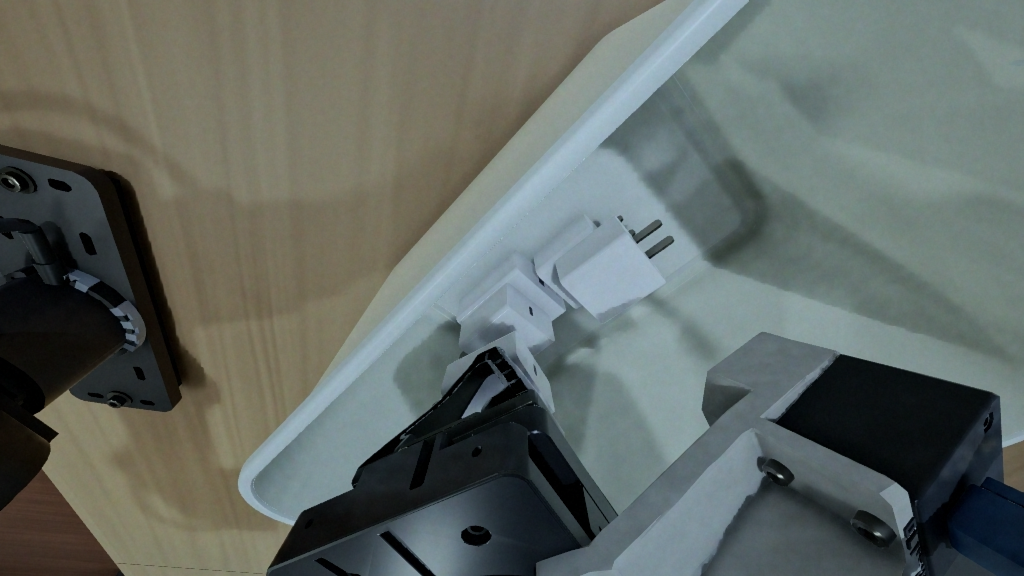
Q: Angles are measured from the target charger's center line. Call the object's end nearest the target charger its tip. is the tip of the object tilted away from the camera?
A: yes
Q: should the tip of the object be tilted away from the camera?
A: no
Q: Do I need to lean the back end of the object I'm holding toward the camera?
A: No.
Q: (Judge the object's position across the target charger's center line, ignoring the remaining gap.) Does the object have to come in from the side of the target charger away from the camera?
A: Yes
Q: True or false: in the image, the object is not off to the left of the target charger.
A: False
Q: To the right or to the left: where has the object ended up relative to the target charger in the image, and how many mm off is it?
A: To the left, 4.2 mm
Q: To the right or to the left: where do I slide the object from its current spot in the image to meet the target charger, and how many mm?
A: To the right, 4.2 mm
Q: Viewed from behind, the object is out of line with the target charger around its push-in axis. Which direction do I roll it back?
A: Counterclockwise
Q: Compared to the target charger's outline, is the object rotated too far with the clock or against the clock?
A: with
